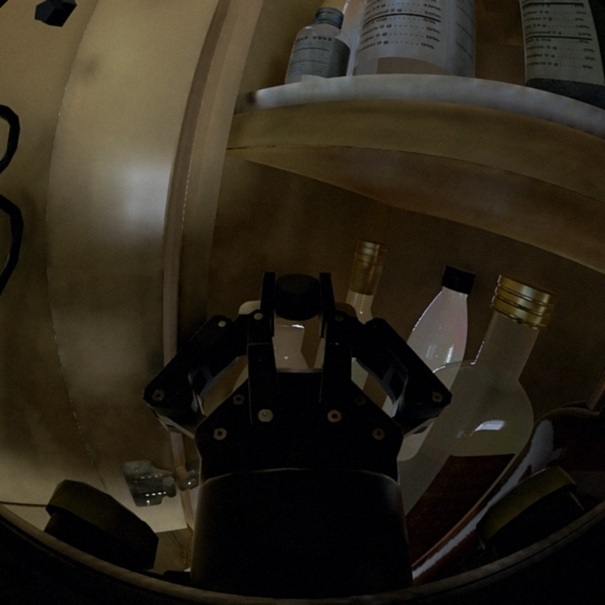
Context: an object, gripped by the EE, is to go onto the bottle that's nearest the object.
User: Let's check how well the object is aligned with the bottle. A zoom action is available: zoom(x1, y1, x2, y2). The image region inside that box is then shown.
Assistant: zoom(240, 260, 340, 360)
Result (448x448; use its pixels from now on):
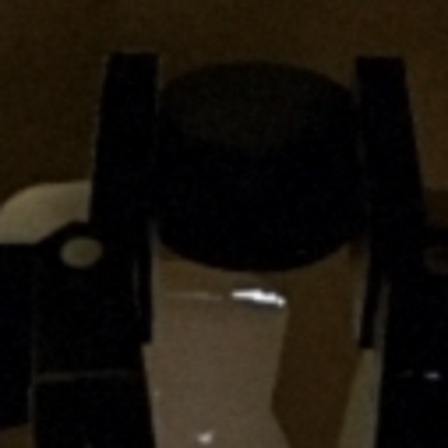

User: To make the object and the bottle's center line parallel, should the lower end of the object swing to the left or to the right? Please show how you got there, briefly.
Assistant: Lower end at [252, 218]
10 mm back along its center line: [254, 157]
If it were straight, that would be at [264, 153]
The difference has a component of 9.3 px to the left
At about 7.02 px/mm, that's 9.3 / 7.02 = 1.3 mm
Its top leans asin(1.3 / 10) = 7° that way, so its lower end points to the right
Final answer: left

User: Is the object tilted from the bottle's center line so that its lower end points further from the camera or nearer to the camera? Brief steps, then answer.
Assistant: Lower end at [252, 218]
10 mm back along its center line: [254, 157]
If it were straight, that would be at [264, 153]
The difference has a component of 3.9 px nearer to the camera
At about 2.07 px/mm, that's 3.9 / 2.07 = 1.9 mm
Its top leans asin(1.9 / 10) = 11° that way, so its lower end points further from the camera
Final answer: further

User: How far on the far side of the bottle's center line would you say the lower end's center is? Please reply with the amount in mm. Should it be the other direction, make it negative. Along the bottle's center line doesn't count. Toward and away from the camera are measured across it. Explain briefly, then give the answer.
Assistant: Lower end at [252, 218], bottle at [205, 295]
Gap along the axis ≈ 13.1 mm
Pushed straight on, it lands at [237, 300]
Its miss has a component of 0.9 px further from the camera
Scale that way ≈ 2.68 px/mm
Offset = 0.9 / 2.68 = 0.3 mm
Final answer: 0.3

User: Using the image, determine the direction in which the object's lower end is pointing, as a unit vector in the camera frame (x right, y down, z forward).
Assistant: [-0.04, 0.87, 0.49]

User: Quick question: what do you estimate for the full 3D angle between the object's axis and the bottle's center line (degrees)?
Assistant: 13

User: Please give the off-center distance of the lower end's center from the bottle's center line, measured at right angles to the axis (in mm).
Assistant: 4.7
